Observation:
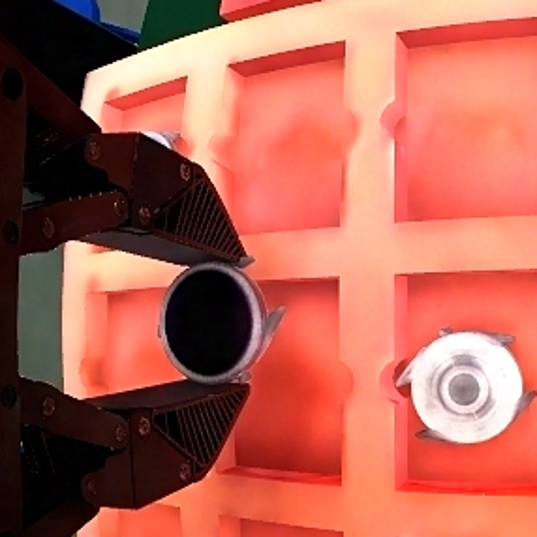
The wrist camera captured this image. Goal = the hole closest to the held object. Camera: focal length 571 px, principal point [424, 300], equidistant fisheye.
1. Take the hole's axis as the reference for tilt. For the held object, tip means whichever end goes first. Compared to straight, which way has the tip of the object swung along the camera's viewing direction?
Away from the camera
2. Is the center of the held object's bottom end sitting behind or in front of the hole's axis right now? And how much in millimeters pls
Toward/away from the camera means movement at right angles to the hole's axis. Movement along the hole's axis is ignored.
1.1 mm behind
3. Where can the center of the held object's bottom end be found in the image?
[220, 323]
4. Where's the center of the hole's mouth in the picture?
[271, 382]
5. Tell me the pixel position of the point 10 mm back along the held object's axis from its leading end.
[206, 322]
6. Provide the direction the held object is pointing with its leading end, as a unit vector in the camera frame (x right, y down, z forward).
[0.16, 0.05, 0.99]
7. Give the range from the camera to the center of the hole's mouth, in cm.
22.9 cm
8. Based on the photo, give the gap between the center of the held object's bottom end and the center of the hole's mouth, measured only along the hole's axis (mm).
29.2
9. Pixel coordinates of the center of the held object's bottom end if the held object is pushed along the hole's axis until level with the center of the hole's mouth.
[263, 322]
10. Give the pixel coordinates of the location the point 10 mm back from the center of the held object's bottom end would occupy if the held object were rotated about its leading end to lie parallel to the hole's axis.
[203, 323]
